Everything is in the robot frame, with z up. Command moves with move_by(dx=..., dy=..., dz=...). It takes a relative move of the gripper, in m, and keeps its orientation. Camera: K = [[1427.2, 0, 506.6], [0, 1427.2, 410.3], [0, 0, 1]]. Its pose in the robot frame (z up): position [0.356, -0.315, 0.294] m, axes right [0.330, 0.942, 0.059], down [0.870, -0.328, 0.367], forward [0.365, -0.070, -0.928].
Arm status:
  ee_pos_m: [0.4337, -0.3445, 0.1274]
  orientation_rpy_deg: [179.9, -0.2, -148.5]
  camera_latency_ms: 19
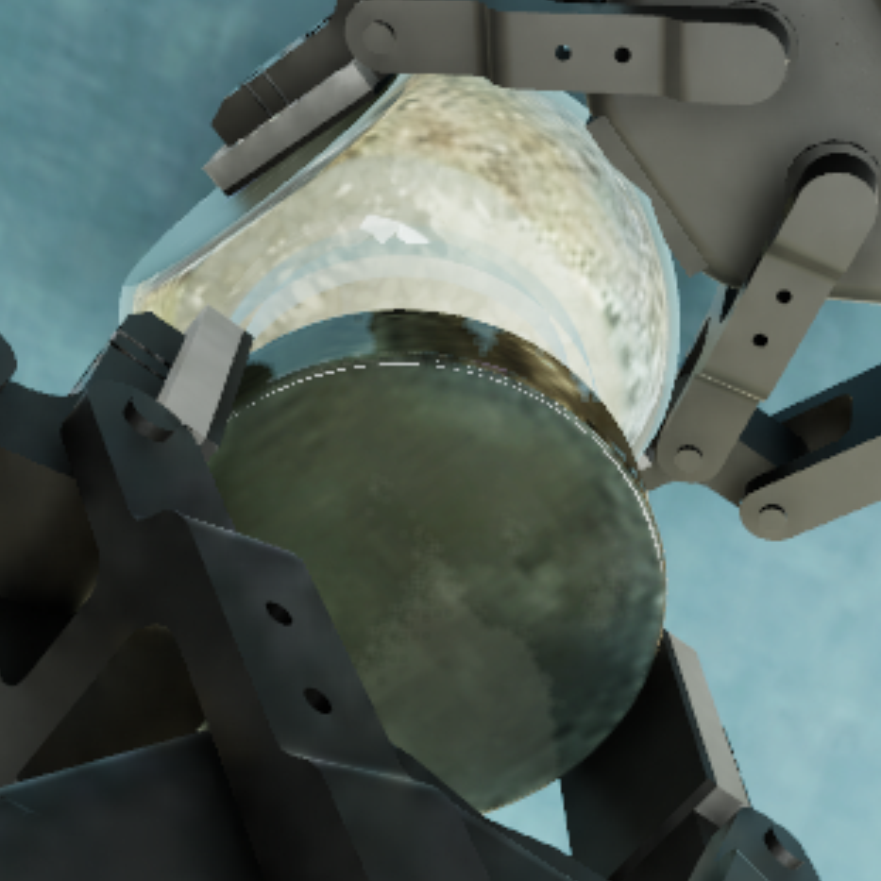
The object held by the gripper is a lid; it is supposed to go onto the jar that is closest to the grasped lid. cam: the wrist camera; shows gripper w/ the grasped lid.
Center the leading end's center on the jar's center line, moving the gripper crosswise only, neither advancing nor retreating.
move_by(dx=-0.0028, dy=0.0007, dz=0.0000)

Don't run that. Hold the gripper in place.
move_by(dx=0.0000, dy=0.0000, dz=0.0000)
